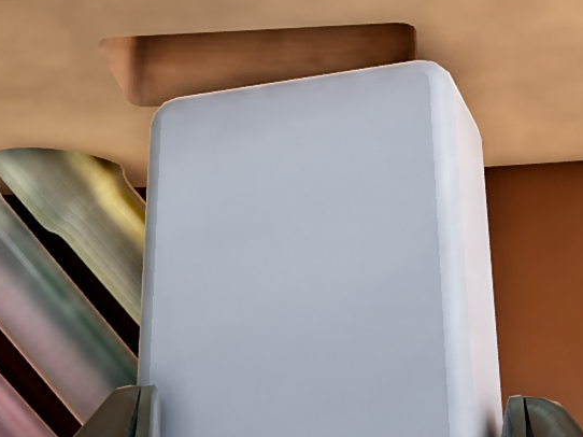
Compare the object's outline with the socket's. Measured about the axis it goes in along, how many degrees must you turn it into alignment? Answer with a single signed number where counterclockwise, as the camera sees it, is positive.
-13 degrees
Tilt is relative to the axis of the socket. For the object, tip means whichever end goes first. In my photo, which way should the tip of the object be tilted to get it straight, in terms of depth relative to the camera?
Toward the camera
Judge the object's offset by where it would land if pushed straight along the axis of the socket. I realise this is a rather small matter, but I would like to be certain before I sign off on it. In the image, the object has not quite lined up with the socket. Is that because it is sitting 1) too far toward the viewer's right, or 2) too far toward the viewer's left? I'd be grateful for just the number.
1
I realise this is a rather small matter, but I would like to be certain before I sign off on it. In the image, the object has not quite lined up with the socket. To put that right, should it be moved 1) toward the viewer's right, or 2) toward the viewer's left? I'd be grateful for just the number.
2
